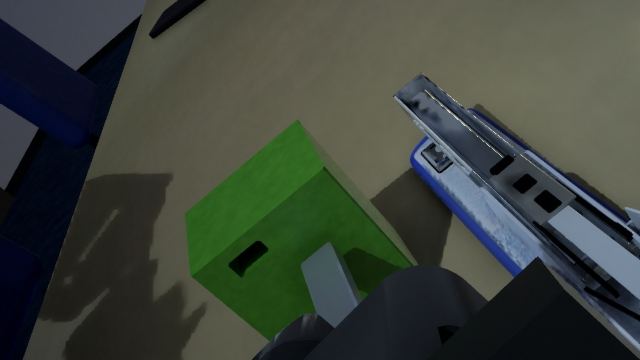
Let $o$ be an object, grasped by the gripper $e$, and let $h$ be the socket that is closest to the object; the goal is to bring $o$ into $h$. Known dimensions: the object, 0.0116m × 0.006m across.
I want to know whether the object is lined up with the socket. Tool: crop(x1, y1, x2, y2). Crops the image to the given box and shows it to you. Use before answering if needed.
crop(160, 60, 460, 360)
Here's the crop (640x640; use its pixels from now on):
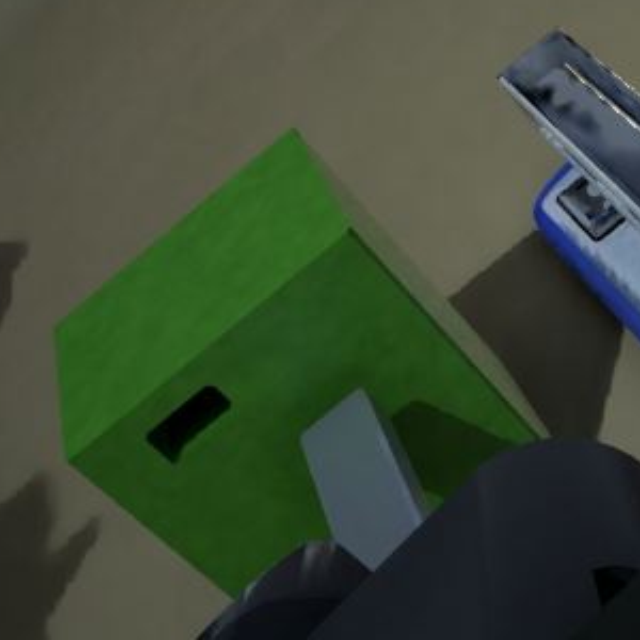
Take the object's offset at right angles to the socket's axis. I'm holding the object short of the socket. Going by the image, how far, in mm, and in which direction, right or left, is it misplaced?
20 mm, right
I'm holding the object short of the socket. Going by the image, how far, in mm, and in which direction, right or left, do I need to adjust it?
20 mm, left
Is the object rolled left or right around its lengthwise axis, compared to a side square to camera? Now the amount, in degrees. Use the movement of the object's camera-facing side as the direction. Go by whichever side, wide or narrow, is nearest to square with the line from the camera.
Left, 21°
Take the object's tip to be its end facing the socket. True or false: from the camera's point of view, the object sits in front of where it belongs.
False
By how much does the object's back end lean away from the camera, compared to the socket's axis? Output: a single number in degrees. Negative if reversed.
0
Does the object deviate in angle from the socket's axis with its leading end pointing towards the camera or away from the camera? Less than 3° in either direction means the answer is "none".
none
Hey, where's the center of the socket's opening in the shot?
(191, 424)
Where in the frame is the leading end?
(342, 424)
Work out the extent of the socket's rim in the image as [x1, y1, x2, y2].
[142, 382, 240, 465]
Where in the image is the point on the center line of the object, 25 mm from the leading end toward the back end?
(386, 535)
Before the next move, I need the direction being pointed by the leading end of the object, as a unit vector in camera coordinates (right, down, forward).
[-0.22, -0.44, 0.87]
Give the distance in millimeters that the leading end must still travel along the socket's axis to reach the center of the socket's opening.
5 mm
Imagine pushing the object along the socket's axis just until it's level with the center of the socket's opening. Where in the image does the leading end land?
(334, 406)
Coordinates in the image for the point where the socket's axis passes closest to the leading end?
(196, 442)
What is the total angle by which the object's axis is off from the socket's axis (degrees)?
1°
